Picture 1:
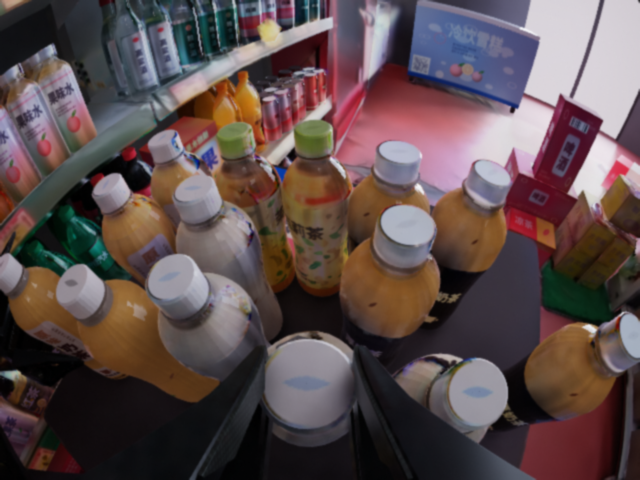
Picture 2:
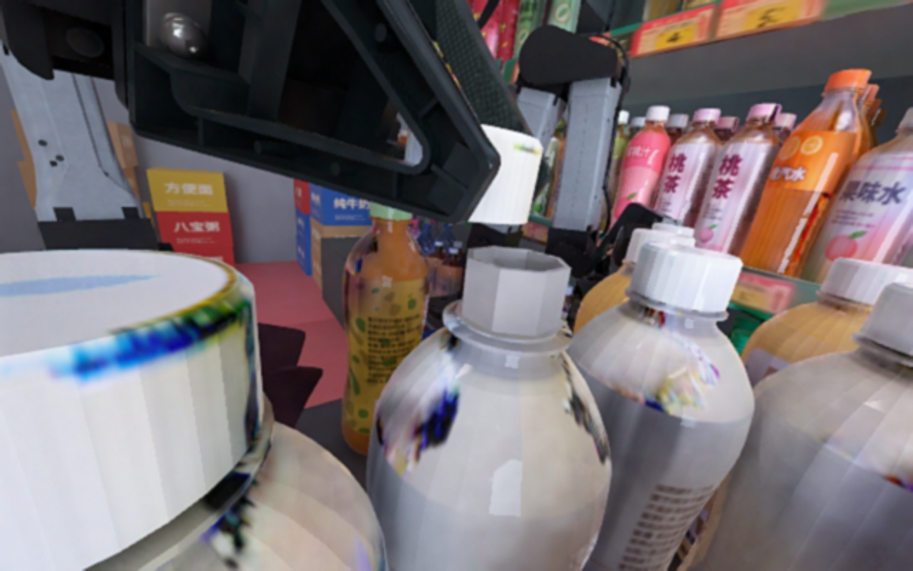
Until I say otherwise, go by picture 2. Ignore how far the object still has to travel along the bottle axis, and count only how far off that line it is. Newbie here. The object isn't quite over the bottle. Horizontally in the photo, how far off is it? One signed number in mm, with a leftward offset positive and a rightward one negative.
+14.2 mm

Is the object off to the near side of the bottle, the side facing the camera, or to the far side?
far

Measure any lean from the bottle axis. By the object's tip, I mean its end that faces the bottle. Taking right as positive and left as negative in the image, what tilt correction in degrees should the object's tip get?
3°
